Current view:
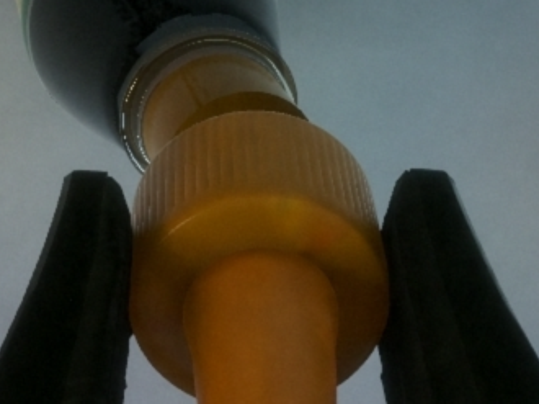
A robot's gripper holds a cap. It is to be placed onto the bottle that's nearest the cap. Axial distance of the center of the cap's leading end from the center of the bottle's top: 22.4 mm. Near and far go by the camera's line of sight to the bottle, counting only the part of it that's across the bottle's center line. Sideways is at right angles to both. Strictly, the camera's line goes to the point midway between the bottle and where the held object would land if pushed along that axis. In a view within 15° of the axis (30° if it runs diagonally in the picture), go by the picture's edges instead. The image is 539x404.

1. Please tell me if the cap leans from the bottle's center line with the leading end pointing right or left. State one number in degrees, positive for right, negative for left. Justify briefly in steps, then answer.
Leading end at (253, 217)
30 mm back along its center line: (265, 371)
If it were straight, that would be at (338, 367)
The difference has a component of 65.0 px left
At about 9.88 px/mm, that's 65.0 / 9.88 = 6.6 mm
Its tail end leans asin(6.6 / 30) = 13° that way, so its leading end points right
Answer: 13
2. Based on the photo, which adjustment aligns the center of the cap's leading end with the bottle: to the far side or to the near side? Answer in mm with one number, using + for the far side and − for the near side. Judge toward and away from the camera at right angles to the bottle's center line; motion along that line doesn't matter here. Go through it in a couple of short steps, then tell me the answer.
Leading end at (253, 217), bottle at (241, 166)
Gap along the axis ≈ 22.4 mm
Pushed straight on, it lands at (210, 142)
Its miss has a component of 36.2 px to the near side
Scale that way ≈ 5.56 px/mm
Offset = 36.2 / 5.56 = 6.5 mm
Answer: 6.5
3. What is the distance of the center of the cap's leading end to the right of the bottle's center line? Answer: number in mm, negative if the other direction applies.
-2.3
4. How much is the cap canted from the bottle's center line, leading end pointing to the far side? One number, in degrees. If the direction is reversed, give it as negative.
7
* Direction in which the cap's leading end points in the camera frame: [-0.04, -0.39, 0.92]
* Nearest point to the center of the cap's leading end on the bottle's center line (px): (288, 242)
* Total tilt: 15°
